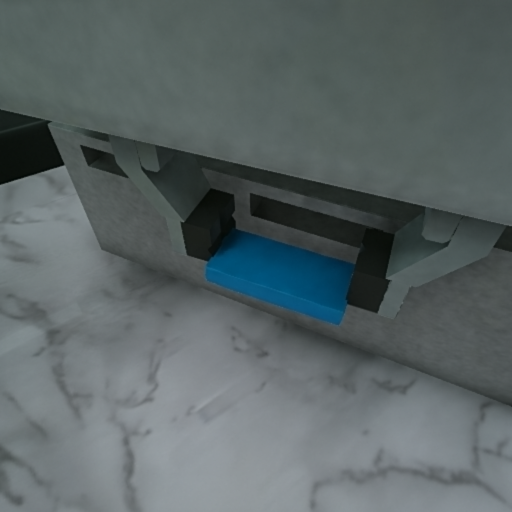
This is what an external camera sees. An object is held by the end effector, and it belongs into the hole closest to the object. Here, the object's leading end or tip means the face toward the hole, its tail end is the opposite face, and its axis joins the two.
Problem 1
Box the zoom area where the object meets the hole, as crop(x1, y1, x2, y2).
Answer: crop(190, 120, 430, 360)
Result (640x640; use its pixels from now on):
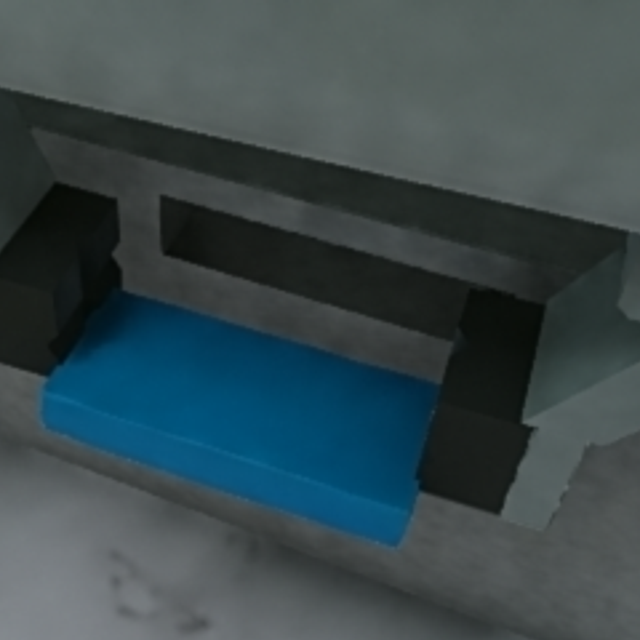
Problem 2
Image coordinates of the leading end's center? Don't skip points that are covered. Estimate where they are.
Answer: (269, 353)
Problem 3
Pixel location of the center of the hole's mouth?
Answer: (324, 272)
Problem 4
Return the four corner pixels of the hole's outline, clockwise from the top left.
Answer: (158, 193), (517, 295), (498, 356), (160, 254)
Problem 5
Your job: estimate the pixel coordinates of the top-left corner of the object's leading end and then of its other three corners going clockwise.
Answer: (109, 285), (449, 385), (436, 424), (110, 324)
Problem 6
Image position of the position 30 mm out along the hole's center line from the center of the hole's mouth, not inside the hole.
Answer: (231, 438)
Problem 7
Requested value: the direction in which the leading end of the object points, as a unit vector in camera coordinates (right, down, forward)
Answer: [0.37, -0.66, 0.65]
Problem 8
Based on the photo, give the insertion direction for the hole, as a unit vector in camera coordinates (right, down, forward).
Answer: [0.43, -0.66, 0.62]
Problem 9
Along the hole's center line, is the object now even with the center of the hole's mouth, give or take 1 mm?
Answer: no
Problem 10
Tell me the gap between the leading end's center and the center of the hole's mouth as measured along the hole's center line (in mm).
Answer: 13 mm
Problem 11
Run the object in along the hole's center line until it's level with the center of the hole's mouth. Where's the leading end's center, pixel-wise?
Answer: (306, 289)
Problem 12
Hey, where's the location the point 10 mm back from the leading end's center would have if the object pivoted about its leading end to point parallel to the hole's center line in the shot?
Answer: (237, 409)
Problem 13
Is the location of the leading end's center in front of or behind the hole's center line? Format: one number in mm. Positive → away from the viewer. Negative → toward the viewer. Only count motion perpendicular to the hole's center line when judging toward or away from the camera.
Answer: 4
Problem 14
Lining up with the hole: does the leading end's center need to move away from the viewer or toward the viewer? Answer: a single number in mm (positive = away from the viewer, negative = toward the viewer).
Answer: -4
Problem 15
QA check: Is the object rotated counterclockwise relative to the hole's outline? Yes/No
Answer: No
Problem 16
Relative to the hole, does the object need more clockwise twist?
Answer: No.
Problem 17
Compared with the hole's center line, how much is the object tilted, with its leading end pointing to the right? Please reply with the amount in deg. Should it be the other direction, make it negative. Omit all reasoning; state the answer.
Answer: -3
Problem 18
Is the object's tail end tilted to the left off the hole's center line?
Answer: no
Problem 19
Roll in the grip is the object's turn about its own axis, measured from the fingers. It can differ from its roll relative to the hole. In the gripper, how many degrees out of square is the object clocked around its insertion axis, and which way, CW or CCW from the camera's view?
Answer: 2° CW
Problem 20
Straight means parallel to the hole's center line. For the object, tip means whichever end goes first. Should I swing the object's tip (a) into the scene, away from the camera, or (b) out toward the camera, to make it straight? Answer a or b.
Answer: b
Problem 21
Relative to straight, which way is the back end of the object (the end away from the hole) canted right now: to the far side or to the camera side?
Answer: Camera side
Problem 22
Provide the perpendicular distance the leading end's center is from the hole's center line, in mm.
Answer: 4 mm
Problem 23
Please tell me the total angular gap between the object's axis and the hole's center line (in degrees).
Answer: 4°
